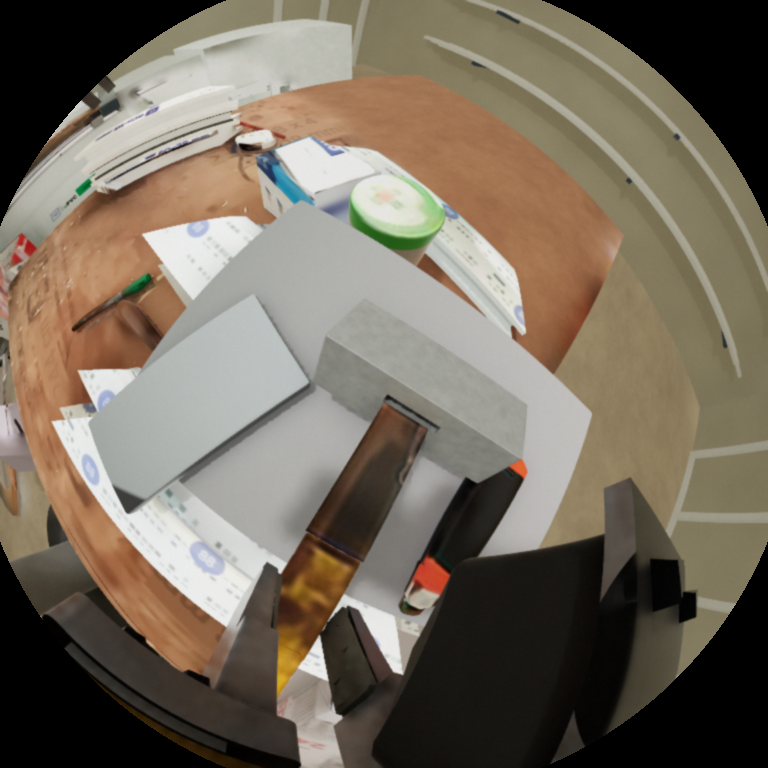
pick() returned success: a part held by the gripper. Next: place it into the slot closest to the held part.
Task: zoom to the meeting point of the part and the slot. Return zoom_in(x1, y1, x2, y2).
zoom_in(250, 340, 500, 590)
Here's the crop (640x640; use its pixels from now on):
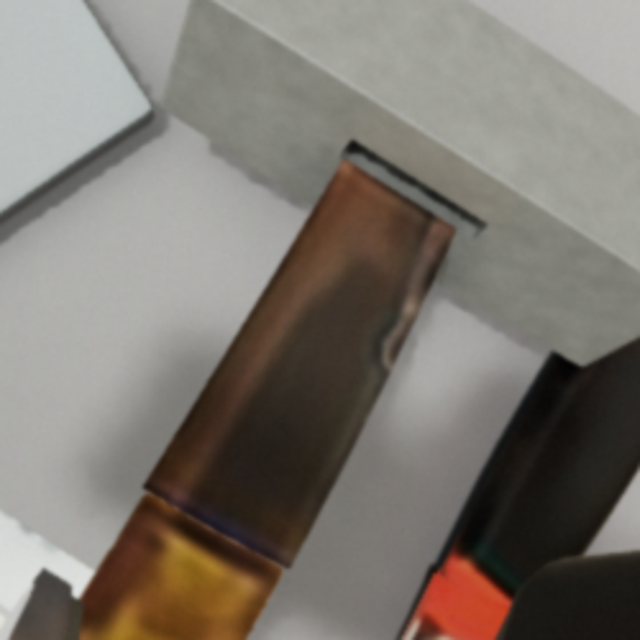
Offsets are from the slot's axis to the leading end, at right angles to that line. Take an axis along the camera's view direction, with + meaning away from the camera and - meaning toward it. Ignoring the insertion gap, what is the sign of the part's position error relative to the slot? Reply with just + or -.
+
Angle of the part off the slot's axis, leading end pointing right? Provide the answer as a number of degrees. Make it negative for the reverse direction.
1
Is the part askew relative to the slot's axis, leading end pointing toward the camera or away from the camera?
toward
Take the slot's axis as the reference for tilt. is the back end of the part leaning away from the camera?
yes
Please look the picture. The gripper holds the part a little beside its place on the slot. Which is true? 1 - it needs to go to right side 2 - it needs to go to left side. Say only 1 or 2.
1
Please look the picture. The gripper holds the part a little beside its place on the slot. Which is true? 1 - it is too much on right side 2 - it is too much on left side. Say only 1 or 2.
2
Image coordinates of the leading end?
[400, 195]
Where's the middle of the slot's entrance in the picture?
[413, 191]
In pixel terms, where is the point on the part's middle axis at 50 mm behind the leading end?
[258, 455]
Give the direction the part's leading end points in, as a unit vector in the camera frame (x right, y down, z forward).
[0.43, -0.67, 0.60]
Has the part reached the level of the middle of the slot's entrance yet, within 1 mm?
yes
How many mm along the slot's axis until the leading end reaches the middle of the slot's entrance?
0.8 mm
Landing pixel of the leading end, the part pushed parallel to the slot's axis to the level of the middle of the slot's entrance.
[401, 192]
